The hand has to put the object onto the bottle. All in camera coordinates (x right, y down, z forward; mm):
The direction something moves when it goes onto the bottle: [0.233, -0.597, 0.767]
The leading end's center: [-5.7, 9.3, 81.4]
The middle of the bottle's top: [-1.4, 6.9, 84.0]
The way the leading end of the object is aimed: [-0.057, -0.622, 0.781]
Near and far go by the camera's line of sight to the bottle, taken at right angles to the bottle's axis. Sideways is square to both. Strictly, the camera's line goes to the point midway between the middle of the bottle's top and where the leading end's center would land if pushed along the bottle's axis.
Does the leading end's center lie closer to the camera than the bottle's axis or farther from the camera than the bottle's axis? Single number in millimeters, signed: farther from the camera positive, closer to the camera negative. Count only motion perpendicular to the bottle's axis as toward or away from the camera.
1.3
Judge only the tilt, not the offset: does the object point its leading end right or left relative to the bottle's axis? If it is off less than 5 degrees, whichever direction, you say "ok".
left
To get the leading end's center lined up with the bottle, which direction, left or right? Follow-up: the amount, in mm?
right, 3.1 mm
